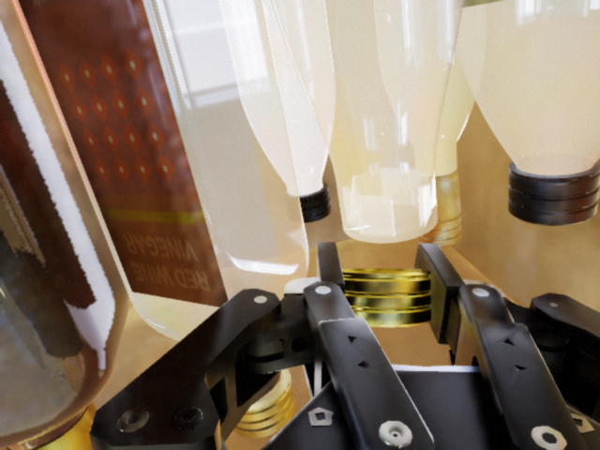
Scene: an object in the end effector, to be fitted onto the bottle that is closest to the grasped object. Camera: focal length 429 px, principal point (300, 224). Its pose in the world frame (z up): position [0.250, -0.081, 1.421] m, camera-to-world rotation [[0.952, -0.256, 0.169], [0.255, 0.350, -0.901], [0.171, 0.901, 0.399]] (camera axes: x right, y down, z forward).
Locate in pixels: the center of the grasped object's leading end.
(381, 270)
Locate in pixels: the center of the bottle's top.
(389, 221)
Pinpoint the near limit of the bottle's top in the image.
(392, 243)
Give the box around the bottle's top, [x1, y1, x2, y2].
[342, 203, 437, 243]
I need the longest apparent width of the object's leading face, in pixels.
96 px
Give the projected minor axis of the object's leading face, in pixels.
5 px
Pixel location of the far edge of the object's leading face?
(380, 268)
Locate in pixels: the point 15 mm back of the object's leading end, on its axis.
(382, 311)
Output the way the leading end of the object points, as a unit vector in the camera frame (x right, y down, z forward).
[0.00, -1.00, 0.05]
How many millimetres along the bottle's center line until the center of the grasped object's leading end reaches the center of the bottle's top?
19 mm
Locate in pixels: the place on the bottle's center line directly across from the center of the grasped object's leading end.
(393, 268)
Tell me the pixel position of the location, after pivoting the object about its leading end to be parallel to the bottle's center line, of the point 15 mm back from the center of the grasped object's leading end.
(385, 304)
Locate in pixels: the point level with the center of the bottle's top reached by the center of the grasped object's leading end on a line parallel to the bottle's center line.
(376, 223)
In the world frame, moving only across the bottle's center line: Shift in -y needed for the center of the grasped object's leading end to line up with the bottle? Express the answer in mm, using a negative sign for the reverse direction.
-1
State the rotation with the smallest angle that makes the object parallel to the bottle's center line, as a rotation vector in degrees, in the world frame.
[24, 16, 0]
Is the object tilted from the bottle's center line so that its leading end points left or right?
Right
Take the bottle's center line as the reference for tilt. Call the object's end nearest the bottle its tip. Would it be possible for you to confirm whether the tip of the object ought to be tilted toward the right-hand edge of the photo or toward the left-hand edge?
It ought to be tilted toward the left-hand edge.
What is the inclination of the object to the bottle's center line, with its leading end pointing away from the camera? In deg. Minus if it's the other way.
28.1
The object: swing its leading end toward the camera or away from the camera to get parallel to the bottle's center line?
Toward
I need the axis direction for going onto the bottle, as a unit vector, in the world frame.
[0.00, 0.00, -1.00]
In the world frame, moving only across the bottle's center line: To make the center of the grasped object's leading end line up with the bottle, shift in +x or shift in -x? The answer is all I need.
+x
